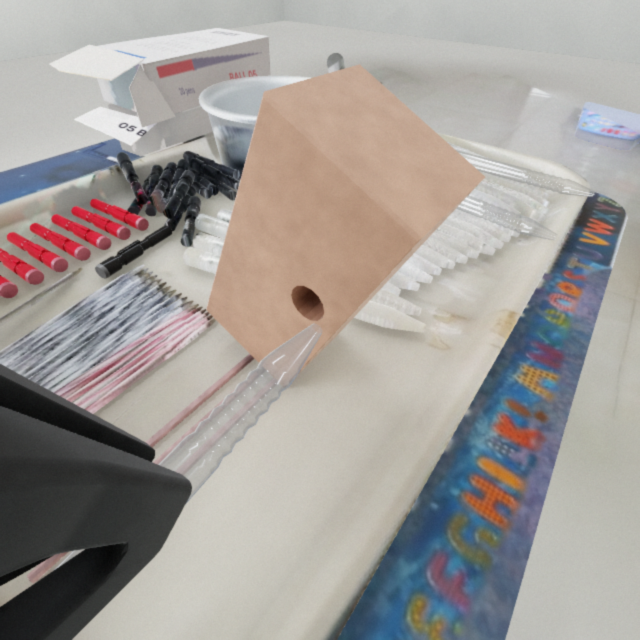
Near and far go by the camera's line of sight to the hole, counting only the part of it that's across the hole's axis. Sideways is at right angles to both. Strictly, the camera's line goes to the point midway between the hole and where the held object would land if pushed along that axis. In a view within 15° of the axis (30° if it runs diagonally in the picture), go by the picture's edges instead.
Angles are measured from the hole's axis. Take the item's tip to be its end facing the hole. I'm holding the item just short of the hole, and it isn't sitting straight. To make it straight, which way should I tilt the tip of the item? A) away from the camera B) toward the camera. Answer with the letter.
A
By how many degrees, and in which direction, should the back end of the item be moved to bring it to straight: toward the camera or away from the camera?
4°, toward the camera
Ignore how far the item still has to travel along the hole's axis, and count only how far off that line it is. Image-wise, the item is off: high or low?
Low
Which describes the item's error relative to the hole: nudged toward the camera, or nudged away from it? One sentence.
It's nudged toward the camera.
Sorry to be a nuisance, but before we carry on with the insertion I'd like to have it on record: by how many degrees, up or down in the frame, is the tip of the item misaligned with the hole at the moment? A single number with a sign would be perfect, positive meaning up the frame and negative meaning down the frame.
+4°
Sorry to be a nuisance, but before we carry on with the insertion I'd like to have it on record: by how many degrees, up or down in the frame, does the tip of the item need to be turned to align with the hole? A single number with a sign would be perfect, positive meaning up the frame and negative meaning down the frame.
-4°
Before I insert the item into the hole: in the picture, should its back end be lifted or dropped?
Lifted
